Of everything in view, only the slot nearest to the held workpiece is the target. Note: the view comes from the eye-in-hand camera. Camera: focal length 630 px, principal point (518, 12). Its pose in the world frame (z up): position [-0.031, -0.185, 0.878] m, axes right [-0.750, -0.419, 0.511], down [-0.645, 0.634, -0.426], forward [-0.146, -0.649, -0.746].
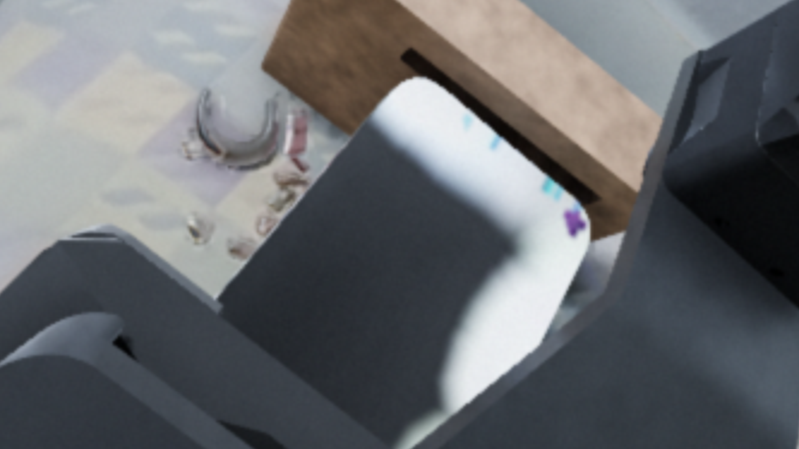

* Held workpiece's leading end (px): (505, 146)
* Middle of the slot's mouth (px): (501, 129)
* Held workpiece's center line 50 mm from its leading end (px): (397, 309)
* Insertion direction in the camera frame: [0.42, -0.63, 0.65]
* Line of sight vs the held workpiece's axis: 66.8°
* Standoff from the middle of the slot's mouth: 3.2 mm
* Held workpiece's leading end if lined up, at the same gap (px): (496, 137)
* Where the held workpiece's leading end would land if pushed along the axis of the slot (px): (509, 137)
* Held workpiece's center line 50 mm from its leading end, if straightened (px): (411, 312)
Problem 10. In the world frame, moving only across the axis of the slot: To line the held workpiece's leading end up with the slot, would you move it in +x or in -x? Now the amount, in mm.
+x, 3.5 mm
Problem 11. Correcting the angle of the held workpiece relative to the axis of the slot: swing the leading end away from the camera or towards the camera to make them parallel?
Away
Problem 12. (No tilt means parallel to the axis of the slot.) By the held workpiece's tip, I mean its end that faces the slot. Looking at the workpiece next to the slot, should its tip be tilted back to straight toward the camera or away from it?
Its tip should be tilted back away from the camera.
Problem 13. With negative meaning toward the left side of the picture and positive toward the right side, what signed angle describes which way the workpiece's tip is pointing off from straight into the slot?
+3.7°
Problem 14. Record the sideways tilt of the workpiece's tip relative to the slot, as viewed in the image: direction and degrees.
Right, 3.7°
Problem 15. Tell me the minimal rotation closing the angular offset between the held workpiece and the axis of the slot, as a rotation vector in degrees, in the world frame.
[7, 0, 2]
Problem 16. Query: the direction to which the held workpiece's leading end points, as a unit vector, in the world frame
[-0.03, -0.99, 0.13]
